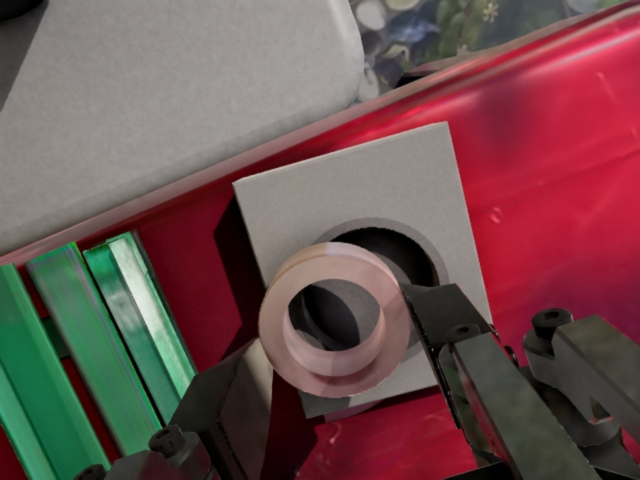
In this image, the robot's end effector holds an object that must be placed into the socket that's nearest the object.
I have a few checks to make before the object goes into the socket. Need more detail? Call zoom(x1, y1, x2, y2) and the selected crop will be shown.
zoom(150, 80, 530, 460)
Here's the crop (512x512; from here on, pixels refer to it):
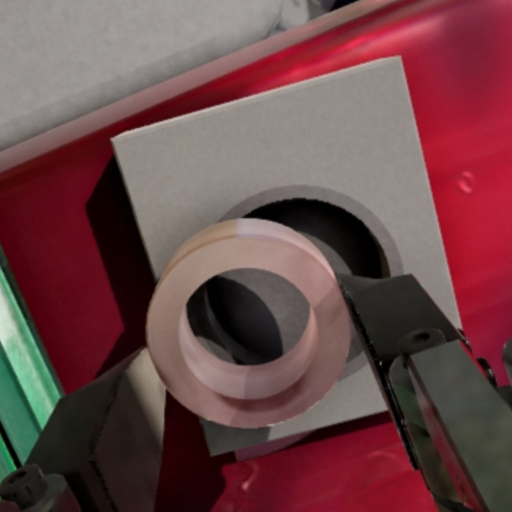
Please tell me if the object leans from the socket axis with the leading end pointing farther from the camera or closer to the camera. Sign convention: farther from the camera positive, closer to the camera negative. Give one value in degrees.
0.6
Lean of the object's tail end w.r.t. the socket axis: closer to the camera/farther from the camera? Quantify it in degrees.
closer, 0.6°
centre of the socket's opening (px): (297, 290)
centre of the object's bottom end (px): (248, 307)
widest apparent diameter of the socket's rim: 188 px
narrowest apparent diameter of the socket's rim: 178 px
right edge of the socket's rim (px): (390, 271)
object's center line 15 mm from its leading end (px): (247, 331)
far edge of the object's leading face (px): (266, 391)
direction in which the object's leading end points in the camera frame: [0.03, -0.20, 0.98]
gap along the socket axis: 9.5 mm
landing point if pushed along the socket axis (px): (246, 294)
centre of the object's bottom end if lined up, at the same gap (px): (302, 303)
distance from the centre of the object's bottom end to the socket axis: 12.4 mm
